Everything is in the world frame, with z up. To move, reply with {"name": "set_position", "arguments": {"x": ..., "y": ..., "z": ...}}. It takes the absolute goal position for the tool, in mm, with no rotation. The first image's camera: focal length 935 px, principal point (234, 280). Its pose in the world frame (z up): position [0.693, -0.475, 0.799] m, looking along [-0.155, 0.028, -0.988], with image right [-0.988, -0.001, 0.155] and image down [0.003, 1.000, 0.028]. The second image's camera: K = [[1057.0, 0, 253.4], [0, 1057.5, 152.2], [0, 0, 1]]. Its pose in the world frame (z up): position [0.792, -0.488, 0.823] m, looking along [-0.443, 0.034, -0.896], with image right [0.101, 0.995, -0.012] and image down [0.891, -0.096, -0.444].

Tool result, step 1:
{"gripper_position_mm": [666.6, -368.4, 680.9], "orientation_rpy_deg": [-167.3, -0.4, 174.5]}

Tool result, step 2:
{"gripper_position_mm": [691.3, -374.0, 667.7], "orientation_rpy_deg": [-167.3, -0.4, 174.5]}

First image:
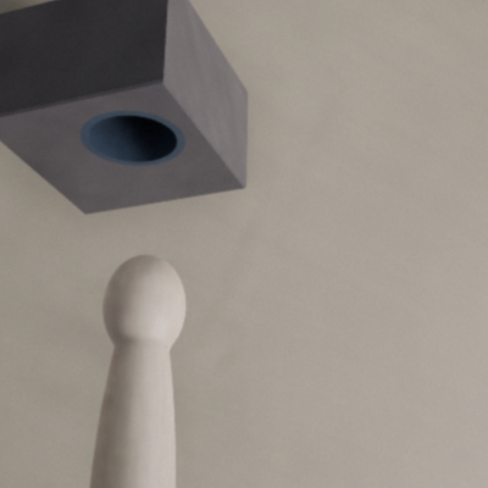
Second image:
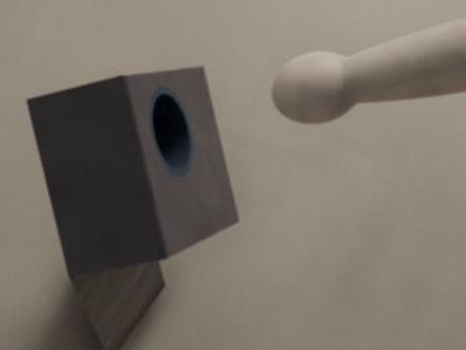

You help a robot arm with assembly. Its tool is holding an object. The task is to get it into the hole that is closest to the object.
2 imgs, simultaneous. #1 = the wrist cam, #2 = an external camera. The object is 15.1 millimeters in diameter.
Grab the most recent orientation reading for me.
[-167.3, -0.4, 174.5]
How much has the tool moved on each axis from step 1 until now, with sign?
[24.7, -5.6, -13.2]
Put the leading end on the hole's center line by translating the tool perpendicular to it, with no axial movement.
{"name": "set_position", "arguments": {"x": 695.5, "y": -375.5, "z": 670.3}}
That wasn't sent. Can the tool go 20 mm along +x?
{"name": "set_position", "arguments": {"x": 711.3, "y": -374.0, "z": 667.7}}
